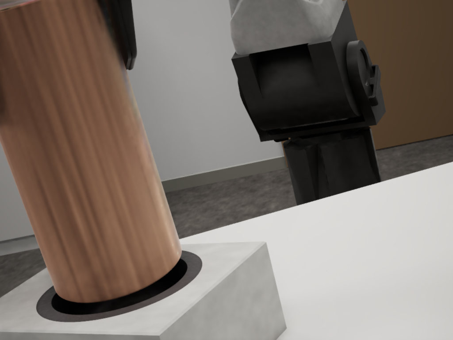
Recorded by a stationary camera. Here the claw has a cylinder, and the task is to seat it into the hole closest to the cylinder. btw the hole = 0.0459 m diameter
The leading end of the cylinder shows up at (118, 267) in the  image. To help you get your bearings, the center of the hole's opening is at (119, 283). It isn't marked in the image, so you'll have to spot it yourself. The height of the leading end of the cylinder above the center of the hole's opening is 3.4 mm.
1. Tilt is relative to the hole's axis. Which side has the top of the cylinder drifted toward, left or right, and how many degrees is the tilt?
Left, 3°
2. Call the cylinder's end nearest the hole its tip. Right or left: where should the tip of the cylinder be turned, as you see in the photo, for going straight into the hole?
left
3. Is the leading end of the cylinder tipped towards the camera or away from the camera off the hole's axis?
Away
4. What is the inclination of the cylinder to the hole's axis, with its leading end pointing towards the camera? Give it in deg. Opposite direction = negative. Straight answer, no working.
-7
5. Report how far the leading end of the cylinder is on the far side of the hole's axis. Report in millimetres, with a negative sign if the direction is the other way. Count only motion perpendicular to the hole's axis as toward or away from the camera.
+5.7
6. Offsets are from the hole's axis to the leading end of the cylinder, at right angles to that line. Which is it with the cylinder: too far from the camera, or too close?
Too far from the camera, 5.7 mm.
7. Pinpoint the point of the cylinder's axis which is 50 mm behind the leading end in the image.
(72, 130)
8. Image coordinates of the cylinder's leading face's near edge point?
(127, 295)
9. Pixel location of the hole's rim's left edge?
(51, 303)
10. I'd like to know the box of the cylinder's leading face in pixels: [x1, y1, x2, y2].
[55, 235, 182, 303]
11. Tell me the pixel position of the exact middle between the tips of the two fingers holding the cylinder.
(64, 86)
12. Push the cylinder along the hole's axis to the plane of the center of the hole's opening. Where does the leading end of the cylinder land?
(121, 277)
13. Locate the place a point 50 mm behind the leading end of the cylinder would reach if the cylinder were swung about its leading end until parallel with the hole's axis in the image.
(78, 124)
